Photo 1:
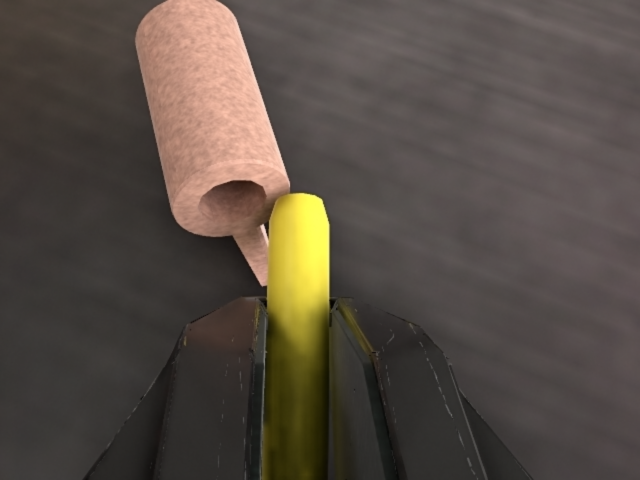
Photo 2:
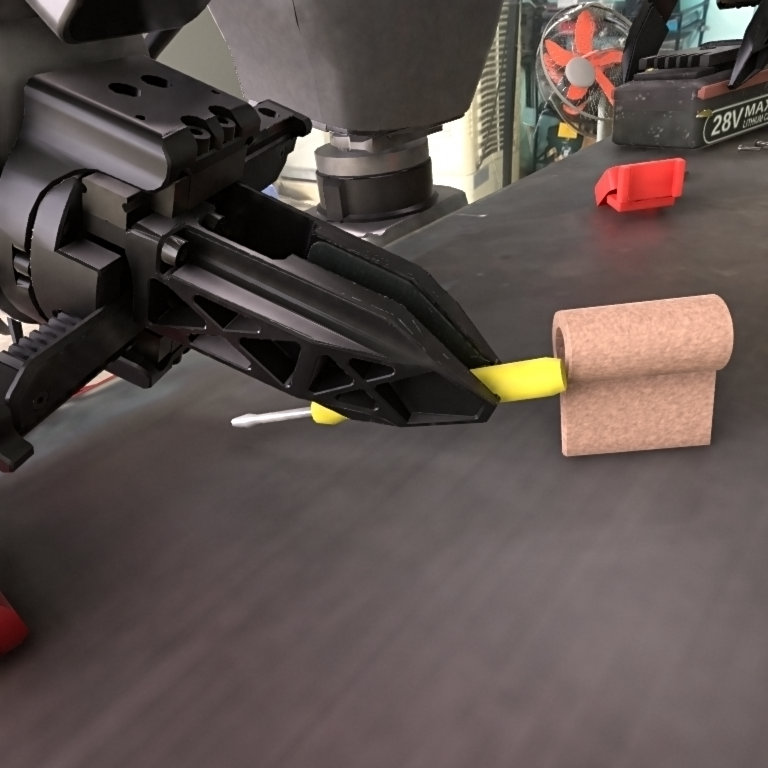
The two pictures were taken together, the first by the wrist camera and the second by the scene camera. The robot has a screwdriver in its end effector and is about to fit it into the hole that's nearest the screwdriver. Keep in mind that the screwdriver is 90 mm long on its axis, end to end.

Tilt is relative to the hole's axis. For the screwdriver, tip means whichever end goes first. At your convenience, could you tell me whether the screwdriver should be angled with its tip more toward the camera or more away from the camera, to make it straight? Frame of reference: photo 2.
Away
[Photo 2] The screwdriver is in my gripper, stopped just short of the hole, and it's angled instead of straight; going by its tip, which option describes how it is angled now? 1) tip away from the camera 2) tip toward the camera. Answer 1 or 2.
2
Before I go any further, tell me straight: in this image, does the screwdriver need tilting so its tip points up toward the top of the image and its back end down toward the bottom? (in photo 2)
No
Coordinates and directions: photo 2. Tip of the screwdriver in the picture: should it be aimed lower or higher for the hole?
lower
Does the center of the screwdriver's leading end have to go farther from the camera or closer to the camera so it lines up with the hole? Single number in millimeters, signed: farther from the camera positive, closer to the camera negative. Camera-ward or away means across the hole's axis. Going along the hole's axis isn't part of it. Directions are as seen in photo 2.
7
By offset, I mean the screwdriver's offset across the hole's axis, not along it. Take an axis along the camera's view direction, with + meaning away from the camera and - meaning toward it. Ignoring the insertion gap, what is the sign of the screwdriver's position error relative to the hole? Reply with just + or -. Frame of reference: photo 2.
-
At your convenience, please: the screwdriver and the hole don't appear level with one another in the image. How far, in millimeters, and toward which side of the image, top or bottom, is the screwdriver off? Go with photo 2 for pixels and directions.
Toward the bottom, 6 mm
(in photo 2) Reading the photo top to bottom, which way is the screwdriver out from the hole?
Toward the bottom
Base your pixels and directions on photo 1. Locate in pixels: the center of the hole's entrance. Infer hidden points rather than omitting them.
[232, 202]
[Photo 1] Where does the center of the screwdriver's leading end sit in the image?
[299, 202]
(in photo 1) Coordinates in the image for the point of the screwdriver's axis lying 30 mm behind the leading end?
[296, 421]
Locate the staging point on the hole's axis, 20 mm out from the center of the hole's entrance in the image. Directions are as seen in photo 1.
[267, 329]
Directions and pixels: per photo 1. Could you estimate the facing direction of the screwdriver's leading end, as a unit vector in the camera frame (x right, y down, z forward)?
[0.00, -0.94, 0.34]
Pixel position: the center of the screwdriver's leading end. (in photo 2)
[563, 374]
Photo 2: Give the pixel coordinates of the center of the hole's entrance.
[560, 347]
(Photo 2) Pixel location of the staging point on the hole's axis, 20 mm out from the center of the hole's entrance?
[470, 356]
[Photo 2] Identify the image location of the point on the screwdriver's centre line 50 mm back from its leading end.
[358, 404]
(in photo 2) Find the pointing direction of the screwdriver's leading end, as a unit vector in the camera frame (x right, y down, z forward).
[0.89, -0.14, -0.43]
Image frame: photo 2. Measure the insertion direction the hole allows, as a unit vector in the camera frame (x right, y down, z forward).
[0.99, -0.10, -0.10]
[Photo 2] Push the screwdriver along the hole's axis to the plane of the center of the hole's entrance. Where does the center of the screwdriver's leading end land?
[569, 373]
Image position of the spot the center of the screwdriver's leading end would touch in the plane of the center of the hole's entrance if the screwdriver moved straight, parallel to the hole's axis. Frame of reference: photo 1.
[297, 195]
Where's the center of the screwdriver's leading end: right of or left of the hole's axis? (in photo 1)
right
